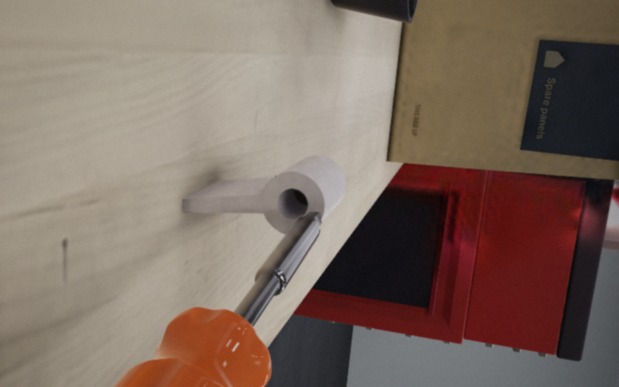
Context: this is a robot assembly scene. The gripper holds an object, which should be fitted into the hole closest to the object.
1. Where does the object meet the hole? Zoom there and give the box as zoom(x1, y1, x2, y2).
zoom(240, 120, 390, 270)
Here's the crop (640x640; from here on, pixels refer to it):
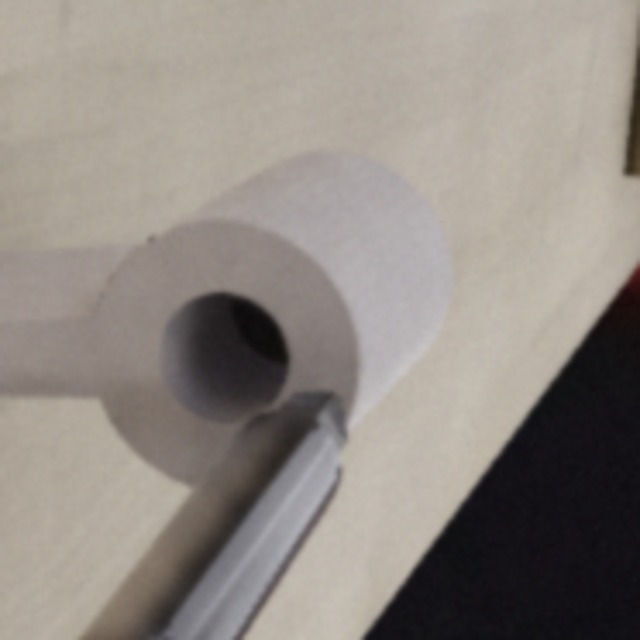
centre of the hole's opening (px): (223, 358)
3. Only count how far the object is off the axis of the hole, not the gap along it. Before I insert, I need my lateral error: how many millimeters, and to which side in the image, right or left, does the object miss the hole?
11 mm, right
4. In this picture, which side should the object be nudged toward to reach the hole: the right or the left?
It should be nudged toward the left.
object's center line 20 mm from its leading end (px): (272, 483)
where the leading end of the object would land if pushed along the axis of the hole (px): (339, 393)
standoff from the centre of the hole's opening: 4 mm
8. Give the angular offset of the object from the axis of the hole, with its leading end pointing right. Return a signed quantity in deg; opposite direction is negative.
+1
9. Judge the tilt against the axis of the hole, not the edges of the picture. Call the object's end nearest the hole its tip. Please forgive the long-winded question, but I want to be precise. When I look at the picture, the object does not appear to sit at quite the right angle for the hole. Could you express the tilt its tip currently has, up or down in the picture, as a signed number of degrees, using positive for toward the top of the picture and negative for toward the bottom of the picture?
+7°
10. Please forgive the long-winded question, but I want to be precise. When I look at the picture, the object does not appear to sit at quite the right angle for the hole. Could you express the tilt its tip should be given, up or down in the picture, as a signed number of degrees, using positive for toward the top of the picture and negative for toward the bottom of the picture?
-7°
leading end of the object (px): (329, 403)
